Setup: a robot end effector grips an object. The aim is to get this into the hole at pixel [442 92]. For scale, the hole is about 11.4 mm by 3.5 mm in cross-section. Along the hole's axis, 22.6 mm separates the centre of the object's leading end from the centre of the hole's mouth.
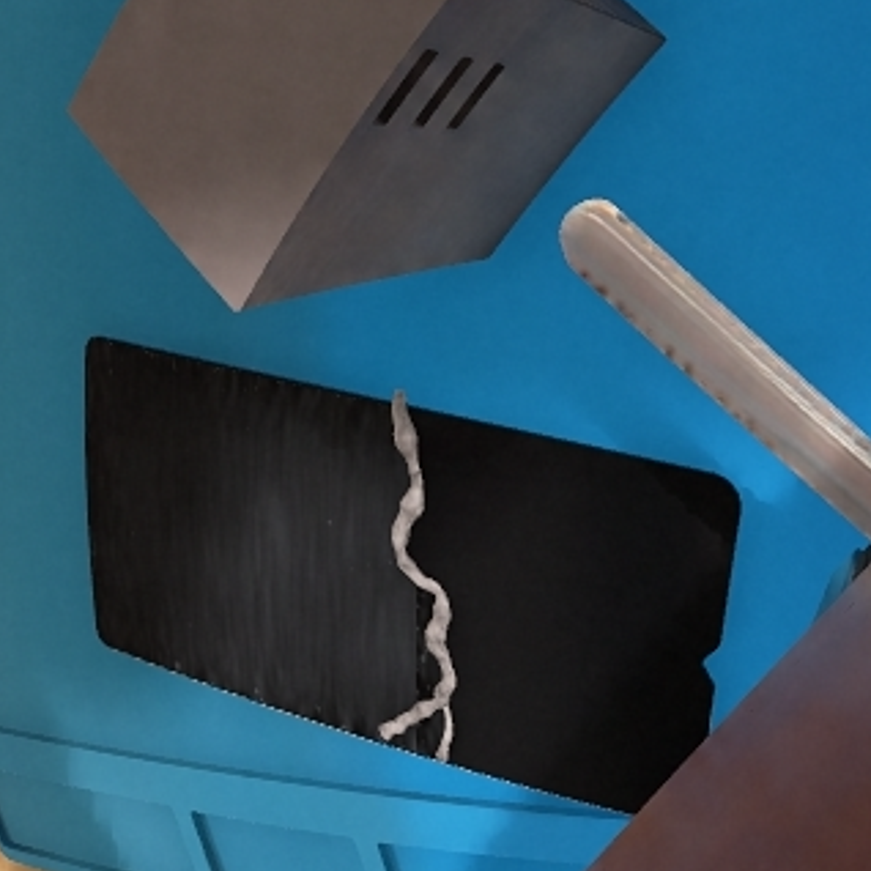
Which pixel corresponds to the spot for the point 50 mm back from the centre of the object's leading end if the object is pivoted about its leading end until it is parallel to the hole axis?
(842, 467)
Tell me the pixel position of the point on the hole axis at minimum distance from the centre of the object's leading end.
(556, 203)
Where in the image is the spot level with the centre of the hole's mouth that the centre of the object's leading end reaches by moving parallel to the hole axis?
(460, 105)
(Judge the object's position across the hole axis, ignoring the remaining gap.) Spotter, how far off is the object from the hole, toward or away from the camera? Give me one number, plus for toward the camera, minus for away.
-7.6 mm
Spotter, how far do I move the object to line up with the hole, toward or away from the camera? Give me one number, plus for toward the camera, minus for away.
+7.6 mm
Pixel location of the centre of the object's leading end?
(569, 211)
